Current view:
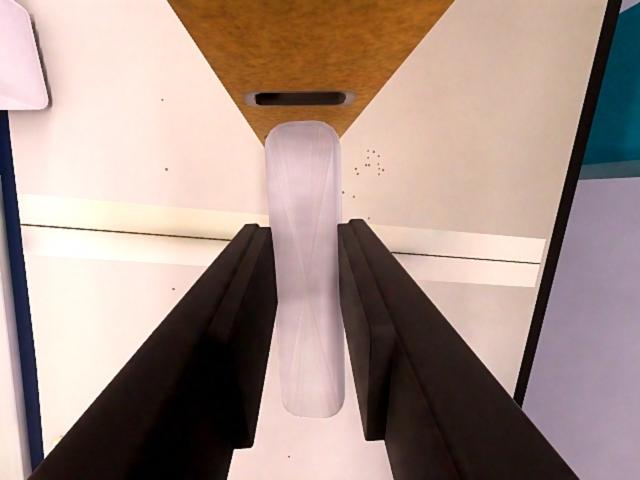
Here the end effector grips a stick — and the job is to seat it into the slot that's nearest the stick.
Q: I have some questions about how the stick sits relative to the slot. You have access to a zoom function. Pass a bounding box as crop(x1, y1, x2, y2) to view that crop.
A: crop(90, 40, 440, 390)
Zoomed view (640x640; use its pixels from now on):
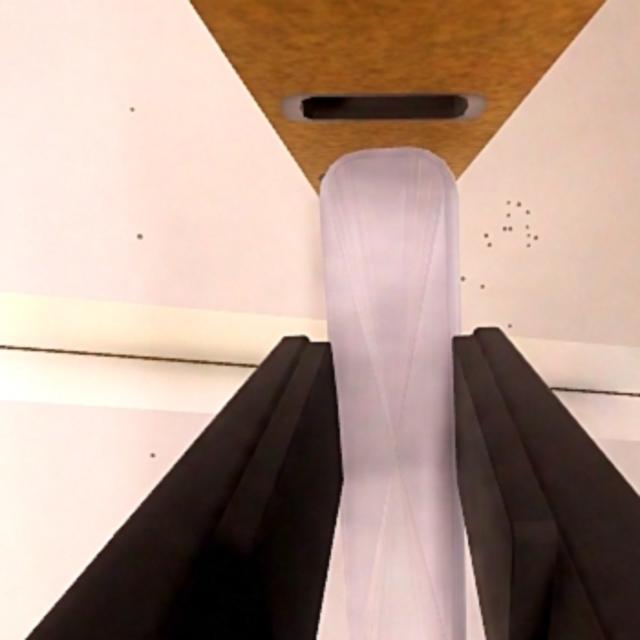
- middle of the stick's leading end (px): (386, 149)
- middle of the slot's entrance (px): (385, 108)
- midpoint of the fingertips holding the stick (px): (395, 404)
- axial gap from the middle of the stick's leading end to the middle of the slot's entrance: 3.8 mm
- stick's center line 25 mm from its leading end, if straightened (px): (395, 323)
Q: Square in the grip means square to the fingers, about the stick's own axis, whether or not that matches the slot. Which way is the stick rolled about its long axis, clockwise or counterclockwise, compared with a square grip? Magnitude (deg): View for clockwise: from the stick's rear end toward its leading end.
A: 7 deg counterclockwise
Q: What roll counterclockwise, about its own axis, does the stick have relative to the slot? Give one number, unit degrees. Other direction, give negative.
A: +11
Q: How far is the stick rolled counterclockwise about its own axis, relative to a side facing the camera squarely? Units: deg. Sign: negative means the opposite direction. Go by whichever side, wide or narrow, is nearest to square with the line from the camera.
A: +8
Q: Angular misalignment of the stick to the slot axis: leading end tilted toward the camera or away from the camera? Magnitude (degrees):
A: 0 deg
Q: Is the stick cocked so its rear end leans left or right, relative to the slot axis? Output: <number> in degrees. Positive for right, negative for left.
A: 0
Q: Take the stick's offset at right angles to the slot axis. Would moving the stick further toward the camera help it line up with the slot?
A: Yes
